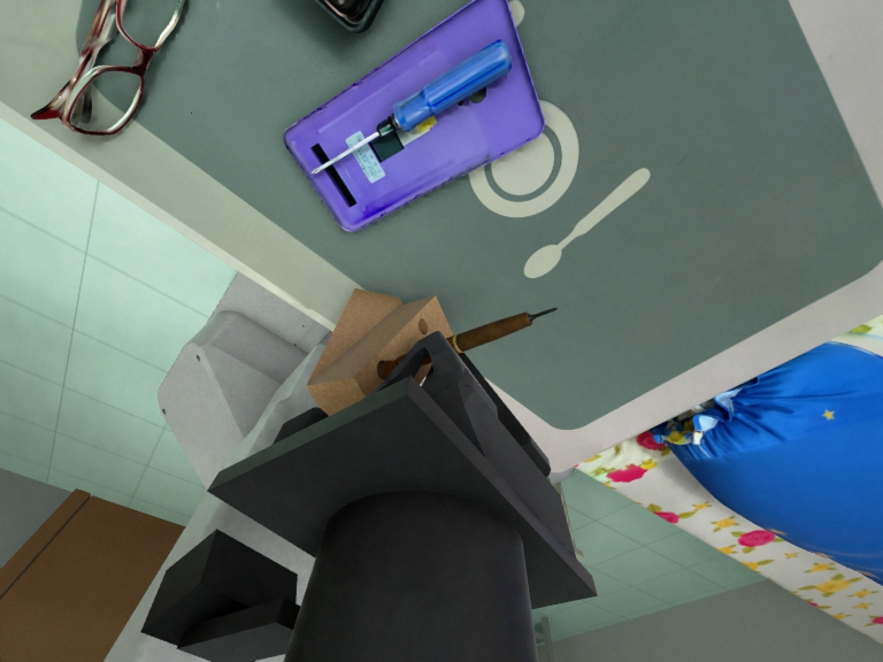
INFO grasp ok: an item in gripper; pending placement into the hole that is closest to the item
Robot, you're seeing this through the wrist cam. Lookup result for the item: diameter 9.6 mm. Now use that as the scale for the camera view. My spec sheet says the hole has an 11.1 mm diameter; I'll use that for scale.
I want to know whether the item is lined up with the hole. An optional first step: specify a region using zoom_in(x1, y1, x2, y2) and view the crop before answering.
zoom_in(320, 310, 440, 430)
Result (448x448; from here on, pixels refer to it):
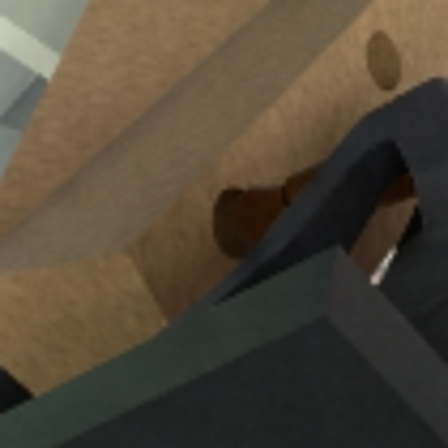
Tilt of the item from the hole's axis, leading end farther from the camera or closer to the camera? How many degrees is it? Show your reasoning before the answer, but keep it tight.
If it were straight, the item would be seen about 50° from end-on
It's seen about 49° from end-on
Its tail end leans 50 - 49 = 1° closer to the camera, so its leading end points farther from the camera
Final answer: farther, 1°
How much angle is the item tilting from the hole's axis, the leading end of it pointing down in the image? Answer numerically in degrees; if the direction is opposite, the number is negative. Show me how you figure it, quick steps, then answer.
Leading end at (257, 218)
10 mm back along its center line: (306, 201)
If it were straight, that would be at (309, 209)
The difference has a component of 8.6 px up in the image
At about 6.88 px/mm, that's 8.6 / 6.88 = 1.2 mm
Its tail end leans asin(1.2 / 10) = 7° that way, so its leading end points down in the image
Final answer: 7
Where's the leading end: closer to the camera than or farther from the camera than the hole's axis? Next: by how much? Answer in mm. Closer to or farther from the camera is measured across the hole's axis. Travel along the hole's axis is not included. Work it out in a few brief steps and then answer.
Leading end at (257, 218), hole at (237, 223)
Gap along the axis ≈ 2.7 mm
Pushed straight in, it lands at (243, 221)
Its miss has a component of 7.0 px farther from the camera
Scale that way ≈ 4.39 px/mm
Offset = 7.0 / 4.39 = 1.6 mm
Final answer: farther, 1.6 mm
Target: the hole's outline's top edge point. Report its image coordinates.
(230, 186)
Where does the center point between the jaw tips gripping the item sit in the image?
(442, 129)
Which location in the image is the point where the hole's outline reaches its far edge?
(260, 219)
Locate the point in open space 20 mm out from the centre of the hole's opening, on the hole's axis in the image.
(342, 204)
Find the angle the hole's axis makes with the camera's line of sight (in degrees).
49°
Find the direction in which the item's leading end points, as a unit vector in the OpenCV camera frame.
[-0.80, 0.31, 0.51]
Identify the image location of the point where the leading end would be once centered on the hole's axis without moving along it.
(250, 221)
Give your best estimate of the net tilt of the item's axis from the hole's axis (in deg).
7°
